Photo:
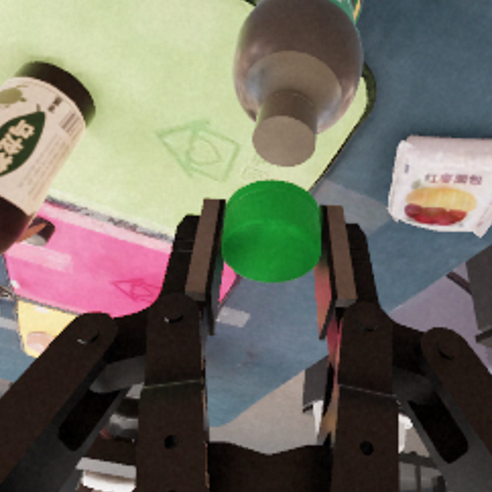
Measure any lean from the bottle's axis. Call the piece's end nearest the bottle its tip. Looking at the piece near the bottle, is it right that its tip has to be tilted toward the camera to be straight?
Yes

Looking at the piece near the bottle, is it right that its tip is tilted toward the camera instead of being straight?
No

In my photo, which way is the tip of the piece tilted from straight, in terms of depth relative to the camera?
Away from the camera

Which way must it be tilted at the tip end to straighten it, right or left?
right

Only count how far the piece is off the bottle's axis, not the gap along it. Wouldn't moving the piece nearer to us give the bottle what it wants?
No

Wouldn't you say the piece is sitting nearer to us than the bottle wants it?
Yes
